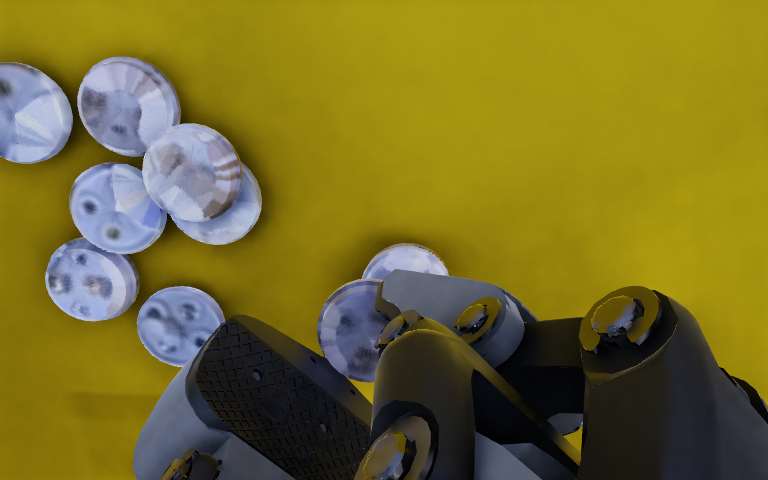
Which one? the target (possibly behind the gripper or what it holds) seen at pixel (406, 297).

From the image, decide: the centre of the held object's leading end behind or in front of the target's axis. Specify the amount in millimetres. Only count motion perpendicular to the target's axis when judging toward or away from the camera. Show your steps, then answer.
Leading end at (370, 328), target at (406, 297)
Gap along the axis ≈ 16.2 mm
Pushed straight on, it lands at (372, 300)
Its miss has a component of 2.5 px away from the viewer
Scale that way ≈ 3.28 px/mm
Offset = 2.5 / 3.28 = 0.8 mm
=> Behind, 0.8 mm
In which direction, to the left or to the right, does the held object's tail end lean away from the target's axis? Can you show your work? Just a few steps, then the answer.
Leading end at (370, 328)
10 mm back along its center line: (366, 343)
If it were straight, that would be at (369, 348)
The difference has a component of 2.9 px to the left
At about 4.32 px/mm, that's 2.9 / 4.32 = 0.7 mm
Its tail end leans asin(0.7 / 10) = 4° that way, so its leading end points to the right
=> Left
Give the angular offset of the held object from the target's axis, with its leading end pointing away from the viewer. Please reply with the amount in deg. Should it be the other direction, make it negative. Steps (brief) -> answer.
Leading end at (370, 328)
10 mm back along its center line: (366, 343)
If it were straight, that would be at (369, 348)
The difference has a component of 5.1 px toward the viewer
At about 3.81 px/mm, that's 5.1 / 3.81 = 1.3 mm
Its tail end leans asin(1.3 / 10) = 7° that way, so its leading end points away from the viewer
=> 7
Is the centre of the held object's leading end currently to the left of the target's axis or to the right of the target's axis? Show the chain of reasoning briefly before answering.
Leading end at (370, 328), target at (406, 297)
Gap along the axis ≈ 16.2 mm
Pushed straight on, it lands at (372, 300)
Its miss has a component of 34.3 px to the left
Scale that way ≈ 3.61 px/mm
Offset = 34.3 / 3.61 = 9.5 mm
=> Left
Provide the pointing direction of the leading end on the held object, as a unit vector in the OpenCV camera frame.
[0.07, -0.19, 0.98]
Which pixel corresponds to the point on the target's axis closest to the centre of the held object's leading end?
(408, 324)
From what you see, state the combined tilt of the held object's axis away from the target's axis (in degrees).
9°
